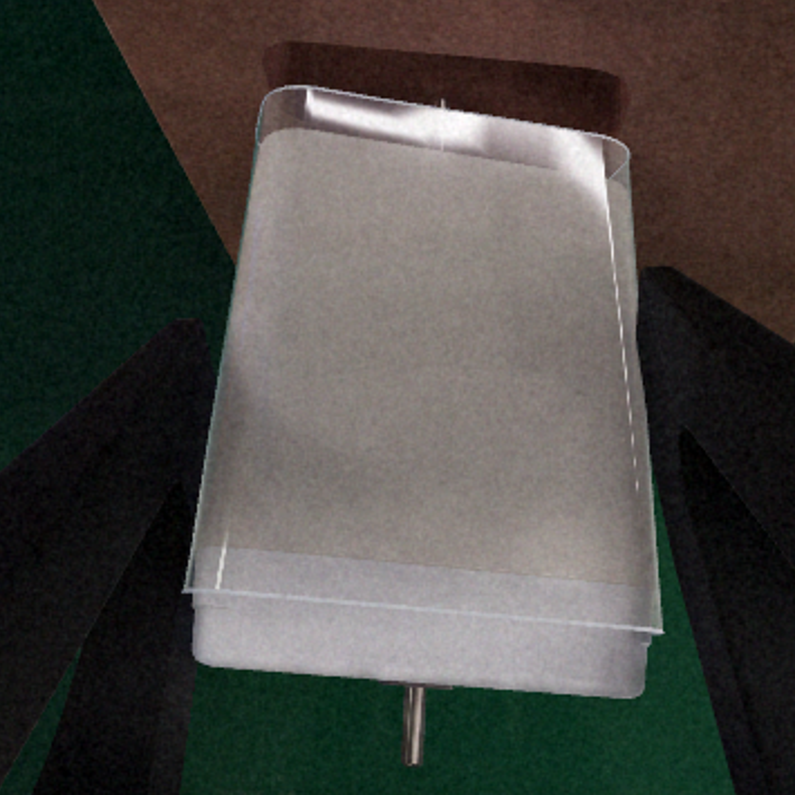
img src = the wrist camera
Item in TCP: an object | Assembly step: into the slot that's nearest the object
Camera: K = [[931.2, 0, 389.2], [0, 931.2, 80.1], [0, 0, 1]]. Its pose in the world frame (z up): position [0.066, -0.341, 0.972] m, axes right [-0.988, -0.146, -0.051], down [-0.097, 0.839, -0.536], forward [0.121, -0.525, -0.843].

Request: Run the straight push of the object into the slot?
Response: No. Tilt the object's back end 4° left, pivoting on its leading end. Roll it 15° counterclockwise, as seen from its back end. Then slide it straight in.
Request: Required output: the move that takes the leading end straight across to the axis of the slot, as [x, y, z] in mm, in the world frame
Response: [0.1, 0.0, -0.1]
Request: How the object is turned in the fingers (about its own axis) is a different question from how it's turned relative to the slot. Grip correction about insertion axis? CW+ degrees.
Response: -15°
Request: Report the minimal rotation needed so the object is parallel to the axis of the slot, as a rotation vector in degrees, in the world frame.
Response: [1, 0, -4]
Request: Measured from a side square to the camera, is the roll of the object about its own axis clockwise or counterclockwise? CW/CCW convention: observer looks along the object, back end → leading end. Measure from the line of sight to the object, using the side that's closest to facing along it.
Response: Clockwise
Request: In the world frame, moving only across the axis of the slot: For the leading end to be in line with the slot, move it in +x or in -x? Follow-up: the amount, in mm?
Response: 0.1 mm +x
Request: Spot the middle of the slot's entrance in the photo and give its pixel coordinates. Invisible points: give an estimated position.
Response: [442, 98]
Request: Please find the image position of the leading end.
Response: [442, 101]
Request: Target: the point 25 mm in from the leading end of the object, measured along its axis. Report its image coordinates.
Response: [432, 307]
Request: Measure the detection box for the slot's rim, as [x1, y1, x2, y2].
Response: [262, 42, 631, 149]
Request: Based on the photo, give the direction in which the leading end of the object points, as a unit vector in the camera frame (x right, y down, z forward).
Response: [0.07, -0.85, 0.52]
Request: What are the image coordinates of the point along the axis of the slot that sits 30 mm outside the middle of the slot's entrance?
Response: [407, 348]
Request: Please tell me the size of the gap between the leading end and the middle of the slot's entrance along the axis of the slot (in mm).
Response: 0.5
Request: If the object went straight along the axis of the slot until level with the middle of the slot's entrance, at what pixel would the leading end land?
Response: [442, 98]
